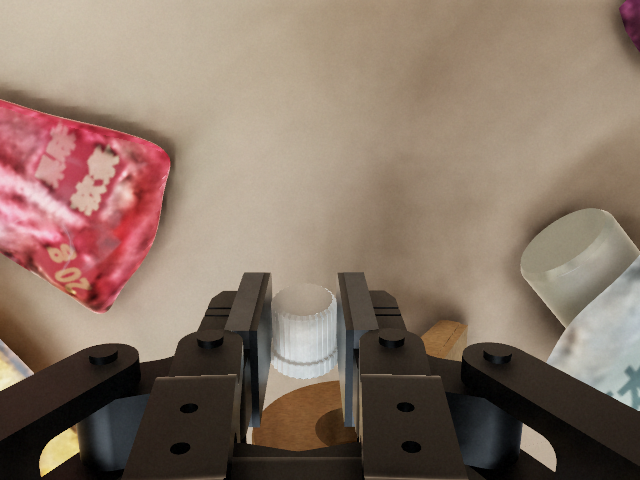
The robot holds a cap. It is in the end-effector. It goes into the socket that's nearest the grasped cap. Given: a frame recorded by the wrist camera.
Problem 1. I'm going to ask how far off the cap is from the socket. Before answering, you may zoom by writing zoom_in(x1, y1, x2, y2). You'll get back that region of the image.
zoom_in(150, 190, 440, 480)
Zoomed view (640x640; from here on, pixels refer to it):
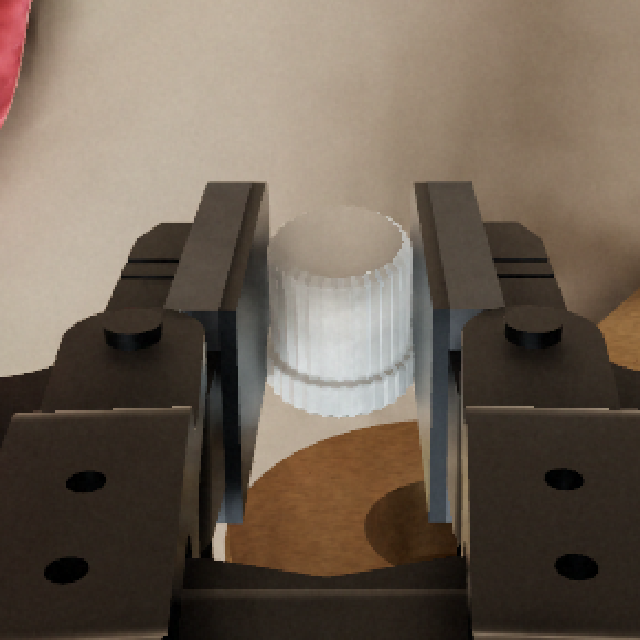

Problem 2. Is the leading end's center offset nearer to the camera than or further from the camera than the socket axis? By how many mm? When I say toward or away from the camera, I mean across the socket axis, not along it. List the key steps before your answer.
Leading end at (341, 368), socket at (456, 525)
Gap along the axis ≈ 19.1 mm
Pushed straight in, it lands at (343, 514)
Its miss has a component of 10.5 px further from the camera
Scale that way ≈ 4.56 px/mm
Offset = 10.5 / 4.56 = 2.3 mm
Answer: Further, 2.3 mm

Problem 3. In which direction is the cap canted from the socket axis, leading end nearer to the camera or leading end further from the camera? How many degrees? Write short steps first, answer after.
If it were straight, the cap would be seen about 65° from end-on
It's seen about 51° from end-on
Its rear end leans 65 - 51 = 14° nearer to the camera, so its leading end points further from the camera
Answer: Further, 14°

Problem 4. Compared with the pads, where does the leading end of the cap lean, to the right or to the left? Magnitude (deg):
0°

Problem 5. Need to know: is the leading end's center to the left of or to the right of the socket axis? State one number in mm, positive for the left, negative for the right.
13.5

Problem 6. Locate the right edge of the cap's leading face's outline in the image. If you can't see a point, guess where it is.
(420, 370)

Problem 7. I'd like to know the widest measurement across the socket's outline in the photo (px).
185 px

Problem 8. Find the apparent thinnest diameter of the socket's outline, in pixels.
102 px

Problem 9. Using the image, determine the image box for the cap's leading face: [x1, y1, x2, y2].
[264, 320, 419, 422]

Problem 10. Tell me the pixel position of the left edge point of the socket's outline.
(363, 525)

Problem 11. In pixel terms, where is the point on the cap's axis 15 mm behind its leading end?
(341, 262)

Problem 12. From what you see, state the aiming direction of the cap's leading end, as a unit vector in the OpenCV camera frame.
[-0.01, 0.88, 0.48]
